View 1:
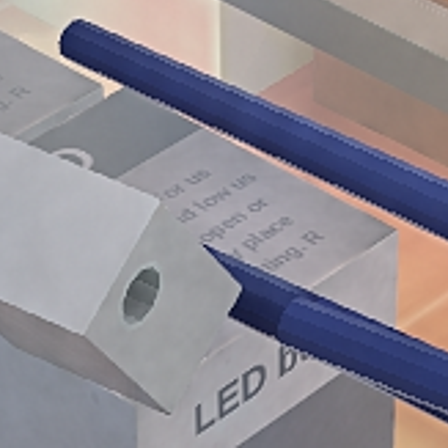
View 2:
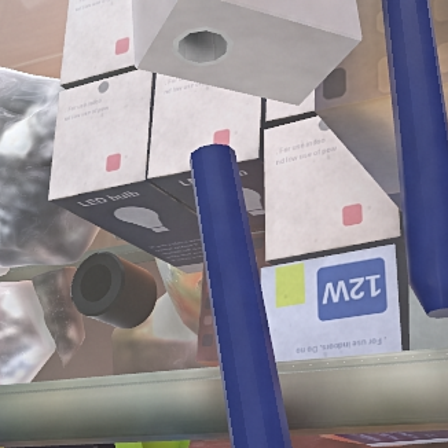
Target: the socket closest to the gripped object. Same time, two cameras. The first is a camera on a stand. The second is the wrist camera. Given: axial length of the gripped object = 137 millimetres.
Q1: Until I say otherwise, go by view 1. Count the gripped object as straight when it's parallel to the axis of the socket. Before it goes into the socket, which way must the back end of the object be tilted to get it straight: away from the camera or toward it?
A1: The back end must be tilted 4° toward the camera.
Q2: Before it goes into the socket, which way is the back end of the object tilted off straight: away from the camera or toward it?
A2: The back end is tilted 4° away from the camera.
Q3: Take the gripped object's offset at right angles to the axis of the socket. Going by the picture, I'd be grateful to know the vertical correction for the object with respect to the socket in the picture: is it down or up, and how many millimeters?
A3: Down, 5.3 mm
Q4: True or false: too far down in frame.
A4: False
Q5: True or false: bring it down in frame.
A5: True
